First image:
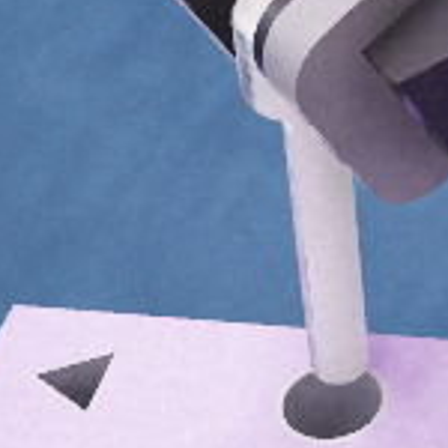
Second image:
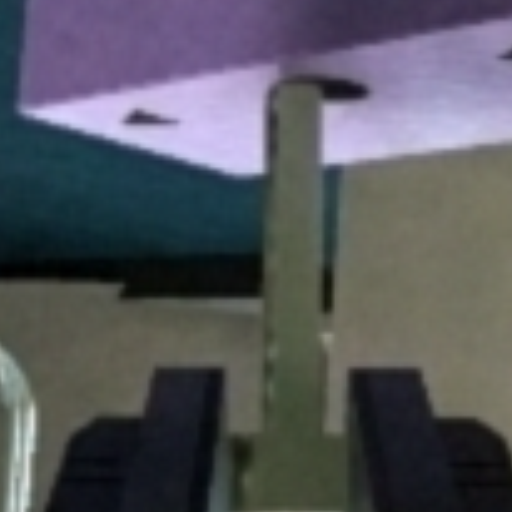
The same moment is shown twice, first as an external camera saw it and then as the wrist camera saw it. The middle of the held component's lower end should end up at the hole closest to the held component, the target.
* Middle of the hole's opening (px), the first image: [332, 401]
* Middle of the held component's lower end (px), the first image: [339, 364]
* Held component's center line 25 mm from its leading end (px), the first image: [319, 164]
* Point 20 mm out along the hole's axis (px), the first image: [302, 241]
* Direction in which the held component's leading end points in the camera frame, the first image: [0.04, 0.79, 0.61]
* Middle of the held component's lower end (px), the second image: [294, 89]
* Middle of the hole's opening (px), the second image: [322, 89]
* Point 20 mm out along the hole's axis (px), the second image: [309, 286]
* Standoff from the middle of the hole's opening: 1 mm
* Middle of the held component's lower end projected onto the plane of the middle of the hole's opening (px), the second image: [294, 80]
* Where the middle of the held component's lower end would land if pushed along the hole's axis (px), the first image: [341, 371]

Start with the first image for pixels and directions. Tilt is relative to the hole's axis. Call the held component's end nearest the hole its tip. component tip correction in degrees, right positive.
3

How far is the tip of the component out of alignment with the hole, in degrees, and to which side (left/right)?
3 degrees, left

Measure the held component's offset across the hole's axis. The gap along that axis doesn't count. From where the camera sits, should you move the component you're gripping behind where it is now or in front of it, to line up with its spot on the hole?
In front

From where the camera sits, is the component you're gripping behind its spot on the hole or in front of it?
Behind

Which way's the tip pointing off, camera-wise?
Away from the camera.

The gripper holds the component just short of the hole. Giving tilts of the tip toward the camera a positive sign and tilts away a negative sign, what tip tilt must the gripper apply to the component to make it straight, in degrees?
+2°

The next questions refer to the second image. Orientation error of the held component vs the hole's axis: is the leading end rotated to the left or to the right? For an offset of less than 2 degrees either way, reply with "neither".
Left

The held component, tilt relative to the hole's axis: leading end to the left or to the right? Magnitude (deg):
Left, 3 degrees
